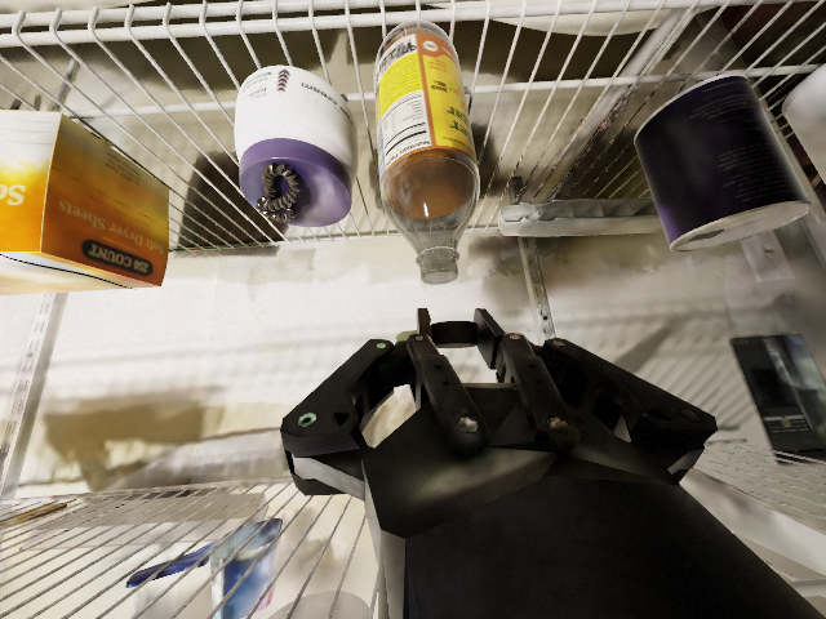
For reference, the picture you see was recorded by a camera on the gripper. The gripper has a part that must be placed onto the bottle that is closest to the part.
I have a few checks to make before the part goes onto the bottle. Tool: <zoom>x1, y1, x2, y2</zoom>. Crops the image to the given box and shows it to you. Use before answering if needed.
<zoom>380, 240, 520, 380</zoom>
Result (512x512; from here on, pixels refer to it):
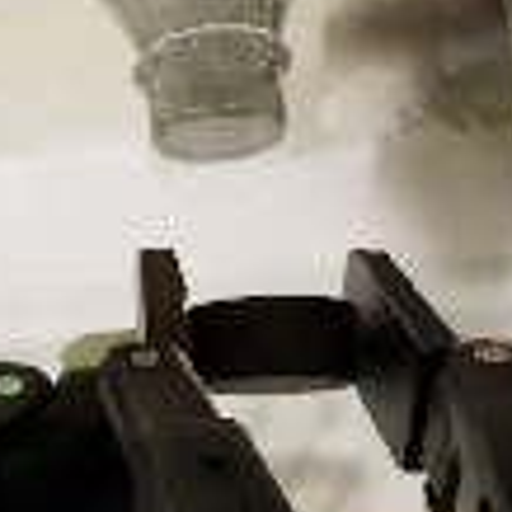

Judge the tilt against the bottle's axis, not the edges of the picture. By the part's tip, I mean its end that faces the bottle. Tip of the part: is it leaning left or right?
Right.

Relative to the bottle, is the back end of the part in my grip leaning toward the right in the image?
No

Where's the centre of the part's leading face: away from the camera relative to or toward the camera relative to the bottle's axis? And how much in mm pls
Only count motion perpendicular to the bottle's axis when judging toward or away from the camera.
Can't tell exactly from this view: somewhere between 2 mm toward and 8 mm away. A closer look or another angle would help.
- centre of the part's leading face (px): x=268, y=312
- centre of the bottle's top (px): x=219, y=141
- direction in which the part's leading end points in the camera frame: [-0.01, -0.97, 0.25]
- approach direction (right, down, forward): [-0.07, -0.96, 0.25]
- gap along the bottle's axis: 31 mm
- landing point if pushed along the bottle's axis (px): x=250, y=141
